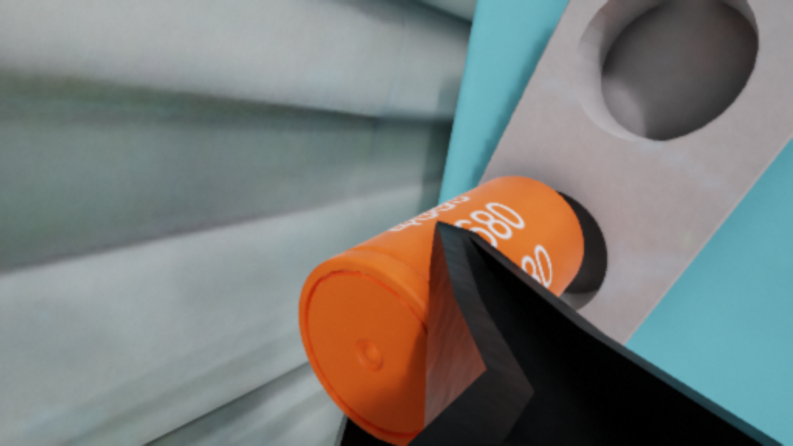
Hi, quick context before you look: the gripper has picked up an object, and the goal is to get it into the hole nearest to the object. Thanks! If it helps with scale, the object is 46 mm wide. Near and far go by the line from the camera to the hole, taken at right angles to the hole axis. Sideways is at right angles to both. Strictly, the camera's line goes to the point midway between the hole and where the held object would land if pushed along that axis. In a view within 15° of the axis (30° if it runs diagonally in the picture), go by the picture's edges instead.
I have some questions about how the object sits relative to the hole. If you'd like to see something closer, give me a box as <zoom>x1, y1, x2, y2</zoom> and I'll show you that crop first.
<zoom>260, 60, 640, 440</zoom>
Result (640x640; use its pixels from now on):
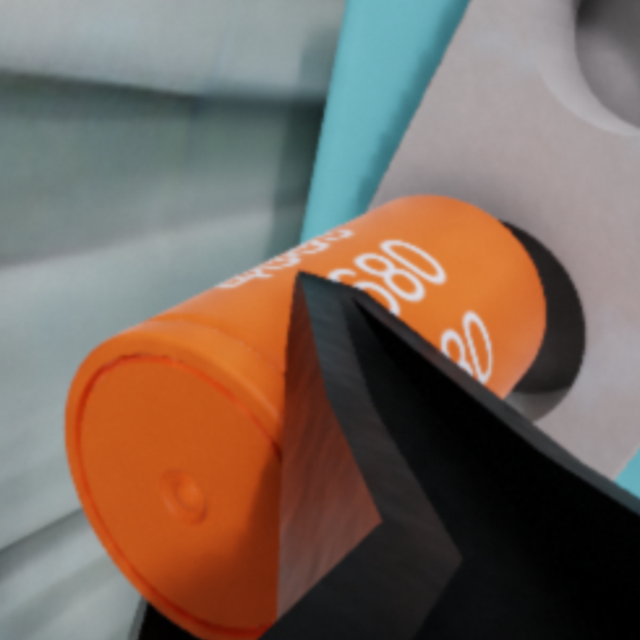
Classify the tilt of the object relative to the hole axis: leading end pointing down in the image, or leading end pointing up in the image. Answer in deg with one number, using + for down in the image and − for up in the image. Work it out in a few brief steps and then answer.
Leading end at (434,300)
50 mm back along its center line: (313,394)
If it were straight, that would be at (305,353)
The difference has a component of 41.3 px down in the image
At about 6.2 px/mm, that's 41.3 / 6.2 = 6.7 mm
Its rear end leans asin(6.7 / 50) = 8° that way, so its leading end points up in the image
Answer: -8
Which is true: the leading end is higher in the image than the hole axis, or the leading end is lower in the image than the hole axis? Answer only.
Higher
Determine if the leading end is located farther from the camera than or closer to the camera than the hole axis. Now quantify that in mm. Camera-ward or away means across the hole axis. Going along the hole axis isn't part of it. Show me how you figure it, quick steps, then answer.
Leading end at (434,300), hole at (467,325)
Gap along the axis ≈ 3.5 mm
Pushed straight in, it lands at (441,297)
Its miss has a component of 10.4 px farther from the camera
Scale that way ≈ 4.34 px/mm
Offset = 10.4 / 4.34 = 2.4 mm
Answer: 2.4 mm farther
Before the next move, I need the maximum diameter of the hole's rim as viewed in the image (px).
228
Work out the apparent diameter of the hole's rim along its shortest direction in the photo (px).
205
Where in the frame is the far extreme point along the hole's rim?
(380,363)
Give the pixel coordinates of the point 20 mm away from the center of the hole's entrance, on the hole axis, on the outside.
(427,346)
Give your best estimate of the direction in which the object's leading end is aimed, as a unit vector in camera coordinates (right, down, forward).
[0.60, -0.29, 0.75]
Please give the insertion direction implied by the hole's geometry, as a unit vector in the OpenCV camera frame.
[0.62, -0.15, 0.77]
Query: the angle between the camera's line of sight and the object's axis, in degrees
30
